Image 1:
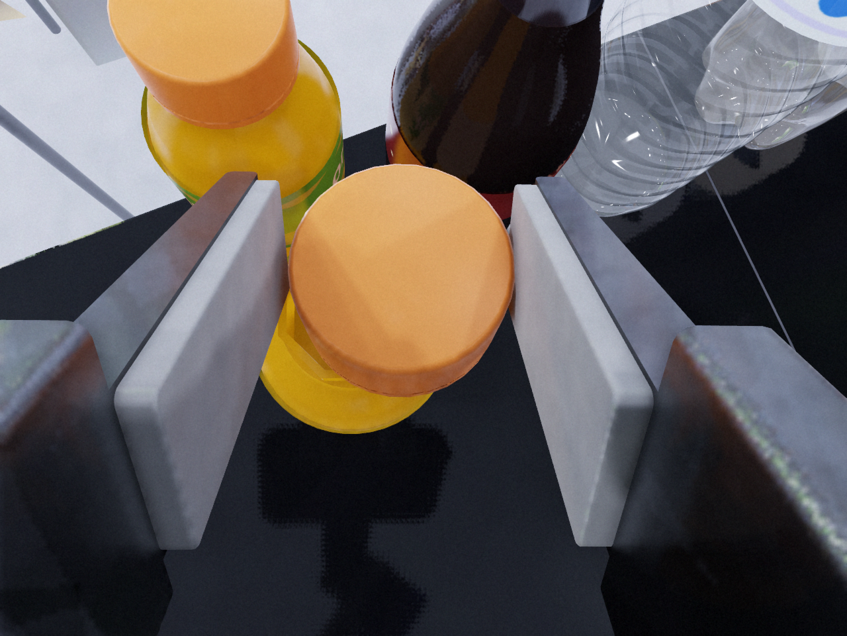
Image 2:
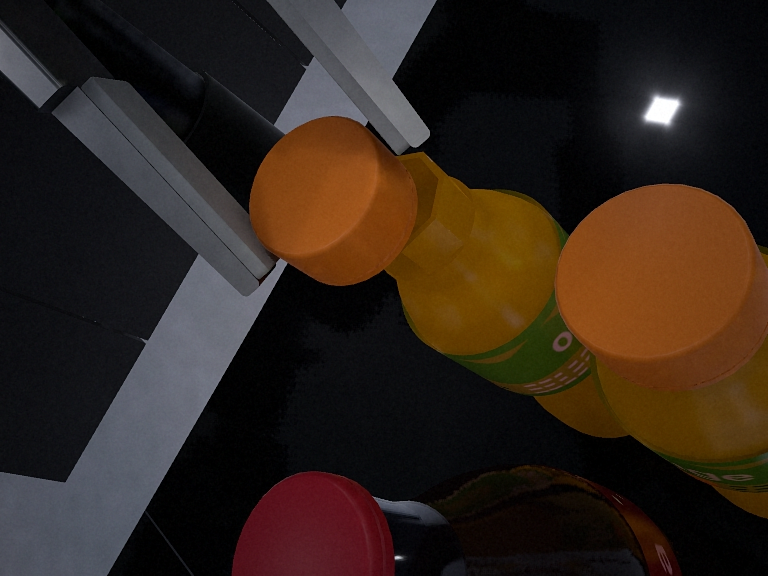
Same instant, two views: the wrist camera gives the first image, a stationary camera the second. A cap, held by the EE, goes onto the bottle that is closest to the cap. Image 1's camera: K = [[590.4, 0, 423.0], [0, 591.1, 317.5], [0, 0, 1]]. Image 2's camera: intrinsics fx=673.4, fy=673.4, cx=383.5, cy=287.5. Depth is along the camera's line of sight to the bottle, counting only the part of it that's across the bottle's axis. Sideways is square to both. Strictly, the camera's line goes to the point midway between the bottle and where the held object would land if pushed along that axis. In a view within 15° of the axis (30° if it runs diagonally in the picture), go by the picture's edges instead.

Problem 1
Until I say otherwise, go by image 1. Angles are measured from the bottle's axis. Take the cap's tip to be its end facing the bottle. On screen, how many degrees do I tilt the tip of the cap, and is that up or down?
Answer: 9°, up
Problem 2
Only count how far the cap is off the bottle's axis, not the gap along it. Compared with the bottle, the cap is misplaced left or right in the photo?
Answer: Right
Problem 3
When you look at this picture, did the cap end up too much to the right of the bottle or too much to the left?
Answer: right
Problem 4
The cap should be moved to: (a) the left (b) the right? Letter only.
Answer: a
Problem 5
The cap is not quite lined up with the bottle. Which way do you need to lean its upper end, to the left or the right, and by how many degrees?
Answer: To the right, 4°
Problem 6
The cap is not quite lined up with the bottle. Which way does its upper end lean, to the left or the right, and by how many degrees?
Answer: To the left, 4°
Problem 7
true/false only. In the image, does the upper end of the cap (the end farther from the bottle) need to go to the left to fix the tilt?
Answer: false
